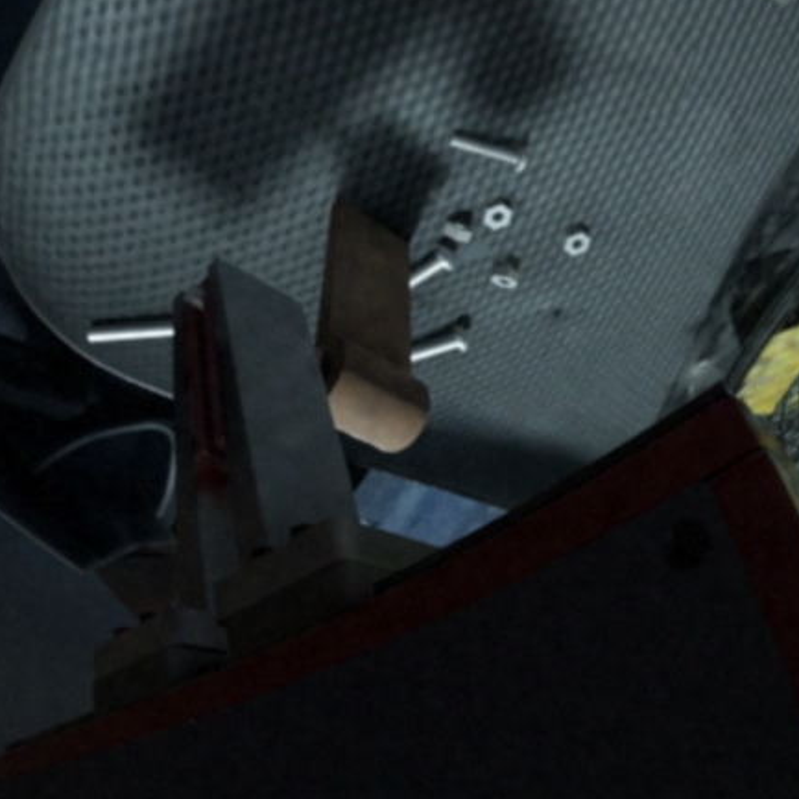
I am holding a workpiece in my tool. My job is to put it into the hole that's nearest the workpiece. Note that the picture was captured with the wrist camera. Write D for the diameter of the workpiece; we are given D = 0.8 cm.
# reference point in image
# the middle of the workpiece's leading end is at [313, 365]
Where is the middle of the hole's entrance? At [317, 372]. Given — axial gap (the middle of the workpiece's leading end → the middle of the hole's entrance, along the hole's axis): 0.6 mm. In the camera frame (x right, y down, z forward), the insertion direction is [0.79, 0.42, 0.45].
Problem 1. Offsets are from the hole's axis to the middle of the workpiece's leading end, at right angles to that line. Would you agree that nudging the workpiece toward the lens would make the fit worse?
No

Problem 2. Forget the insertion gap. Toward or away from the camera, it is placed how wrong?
Too far away from the camera

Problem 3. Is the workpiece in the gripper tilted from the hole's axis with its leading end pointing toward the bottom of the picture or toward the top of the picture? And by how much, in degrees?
3.3° down

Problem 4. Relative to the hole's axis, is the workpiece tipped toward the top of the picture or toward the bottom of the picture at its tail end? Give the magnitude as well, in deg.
3.3° up

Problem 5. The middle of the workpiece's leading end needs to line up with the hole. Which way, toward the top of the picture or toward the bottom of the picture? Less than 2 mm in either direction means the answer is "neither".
neither

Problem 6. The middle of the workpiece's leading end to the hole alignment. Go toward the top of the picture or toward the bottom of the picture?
down

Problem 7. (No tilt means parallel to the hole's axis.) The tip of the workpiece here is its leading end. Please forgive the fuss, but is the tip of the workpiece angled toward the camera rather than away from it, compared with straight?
No
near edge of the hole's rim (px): [328, 377]
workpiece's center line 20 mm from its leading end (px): [246, 325]
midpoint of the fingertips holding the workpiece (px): [238, 304]
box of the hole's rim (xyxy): [303, 351, 332, 393]
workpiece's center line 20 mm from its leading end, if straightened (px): [241, 328]
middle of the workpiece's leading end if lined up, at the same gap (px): [315, 371]
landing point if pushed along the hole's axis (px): [315, 366]
